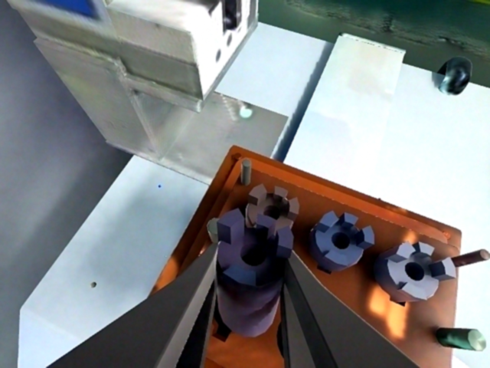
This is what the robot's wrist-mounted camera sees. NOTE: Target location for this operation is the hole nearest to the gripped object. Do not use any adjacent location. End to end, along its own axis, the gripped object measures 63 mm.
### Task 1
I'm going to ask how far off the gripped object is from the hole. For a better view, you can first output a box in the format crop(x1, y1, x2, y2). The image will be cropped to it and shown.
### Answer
crop(150, 158, 360, 368)
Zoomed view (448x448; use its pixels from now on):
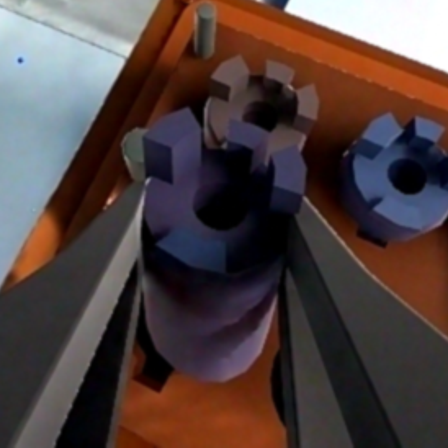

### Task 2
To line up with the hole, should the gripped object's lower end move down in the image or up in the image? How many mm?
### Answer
0 mm

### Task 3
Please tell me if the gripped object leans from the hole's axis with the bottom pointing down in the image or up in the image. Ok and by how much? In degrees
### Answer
19.6° down

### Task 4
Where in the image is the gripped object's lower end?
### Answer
(207, 319)

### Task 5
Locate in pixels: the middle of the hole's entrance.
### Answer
(173, 318)

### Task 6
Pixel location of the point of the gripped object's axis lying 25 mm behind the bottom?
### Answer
(211, 271)

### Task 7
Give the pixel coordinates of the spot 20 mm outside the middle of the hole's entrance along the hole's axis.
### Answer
(170, 315)

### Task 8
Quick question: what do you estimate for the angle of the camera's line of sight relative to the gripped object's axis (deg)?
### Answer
21.9

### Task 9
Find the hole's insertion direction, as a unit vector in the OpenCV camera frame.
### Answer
[-0.02, 0.45, 0.89]

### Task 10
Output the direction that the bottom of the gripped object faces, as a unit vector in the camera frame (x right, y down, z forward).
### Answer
[-0.02, 0.72, 0.69]

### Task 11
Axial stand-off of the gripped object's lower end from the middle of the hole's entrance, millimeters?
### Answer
Hard to tell when looking along the axis: about 0 to 15 mm. A look from the side would settle it.

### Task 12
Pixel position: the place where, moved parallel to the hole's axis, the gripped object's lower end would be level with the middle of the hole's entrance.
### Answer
(206, 320)
